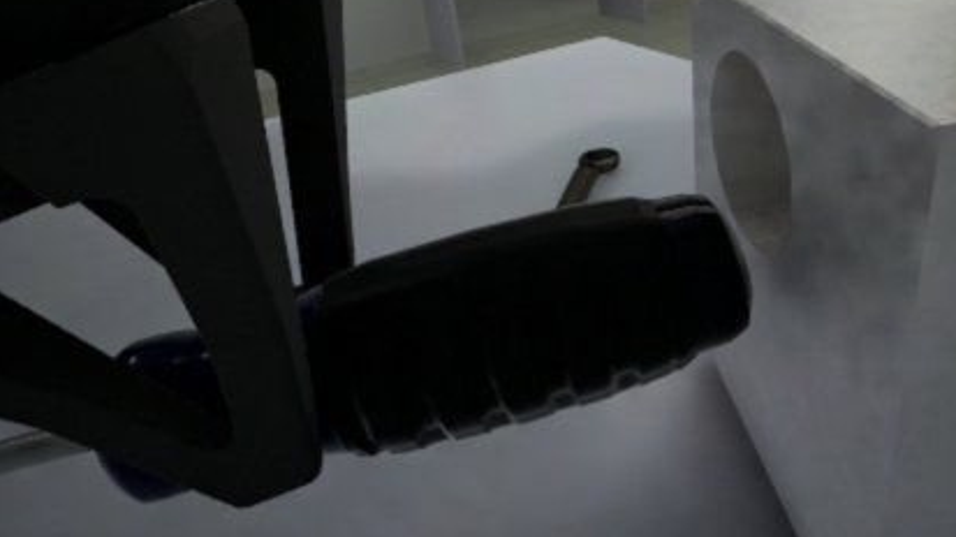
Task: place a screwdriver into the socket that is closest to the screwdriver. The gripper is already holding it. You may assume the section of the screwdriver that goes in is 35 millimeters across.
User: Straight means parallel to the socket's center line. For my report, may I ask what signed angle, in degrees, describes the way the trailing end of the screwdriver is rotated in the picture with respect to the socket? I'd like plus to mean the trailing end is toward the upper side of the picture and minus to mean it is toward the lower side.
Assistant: -5.5°
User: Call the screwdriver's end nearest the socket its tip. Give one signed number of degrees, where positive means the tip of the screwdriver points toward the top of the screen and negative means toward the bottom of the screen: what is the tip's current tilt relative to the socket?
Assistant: 5.5
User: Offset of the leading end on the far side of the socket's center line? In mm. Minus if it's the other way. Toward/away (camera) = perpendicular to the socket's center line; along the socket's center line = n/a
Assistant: -1.5
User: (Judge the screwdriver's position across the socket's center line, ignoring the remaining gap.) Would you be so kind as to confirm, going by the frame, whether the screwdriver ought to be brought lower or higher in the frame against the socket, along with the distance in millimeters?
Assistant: Higher, 19.0 mm
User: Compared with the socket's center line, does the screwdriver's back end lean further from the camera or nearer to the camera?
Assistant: Further
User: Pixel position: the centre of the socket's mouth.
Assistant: [745, 151]
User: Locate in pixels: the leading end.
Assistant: [737, 257]
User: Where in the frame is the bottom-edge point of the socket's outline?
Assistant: [767, 254]
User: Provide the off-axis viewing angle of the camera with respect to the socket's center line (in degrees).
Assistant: 70.5
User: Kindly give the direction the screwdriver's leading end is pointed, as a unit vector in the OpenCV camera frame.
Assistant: [0.97, -0.26, 0.01]
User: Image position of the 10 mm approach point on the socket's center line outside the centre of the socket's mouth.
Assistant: [694, 159]
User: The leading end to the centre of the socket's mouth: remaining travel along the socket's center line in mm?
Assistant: 6.2 mm
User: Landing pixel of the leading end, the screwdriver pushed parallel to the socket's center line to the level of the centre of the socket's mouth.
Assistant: [769, 251]
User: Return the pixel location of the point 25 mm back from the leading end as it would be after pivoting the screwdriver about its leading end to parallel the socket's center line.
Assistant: [604, 280]
